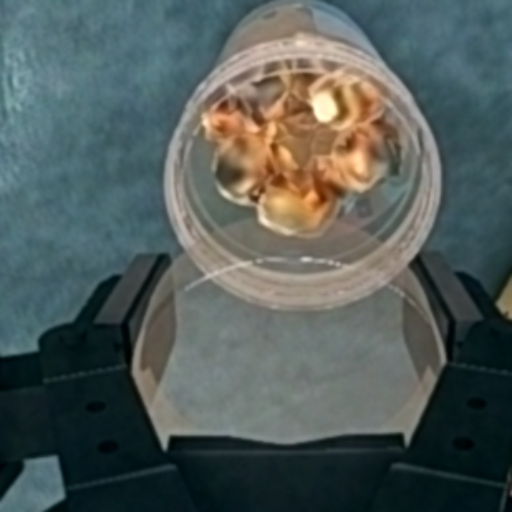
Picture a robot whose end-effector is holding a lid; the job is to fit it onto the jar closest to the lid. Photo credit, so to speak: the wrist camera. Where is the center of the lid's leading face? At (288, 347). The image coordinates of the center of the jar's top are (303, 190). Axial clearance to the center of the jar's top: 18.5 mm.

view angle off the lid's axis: 34°
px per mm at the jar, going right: 5.1
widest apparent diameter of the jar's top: 279 px
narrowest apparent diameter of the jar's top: 259 px
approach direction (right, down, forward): [-0.03, -0.43, 0.90]
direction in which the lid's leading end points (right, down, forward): [-0.04, -0.44, 0.90]
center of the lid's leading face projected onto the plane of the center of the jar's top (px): (288, 298)
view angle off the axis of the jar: 21°
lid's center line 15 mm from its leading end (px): (289, 396)
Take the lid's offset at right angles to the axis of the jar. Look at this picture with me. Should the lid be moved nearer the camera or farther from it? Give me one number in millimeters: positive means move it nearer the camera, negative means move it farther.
+24.1 mm
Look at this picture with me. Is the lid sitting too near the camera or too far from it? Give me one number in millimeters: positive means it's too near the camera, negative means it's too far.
-24.1 mm
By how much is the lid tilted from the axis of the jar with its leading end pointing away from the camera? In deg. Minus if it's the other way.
0
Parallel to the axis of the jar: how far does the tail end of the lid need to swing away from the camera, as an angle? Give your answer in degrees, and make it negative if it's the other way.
0
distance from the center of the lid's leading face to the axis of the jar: 24.4 mm
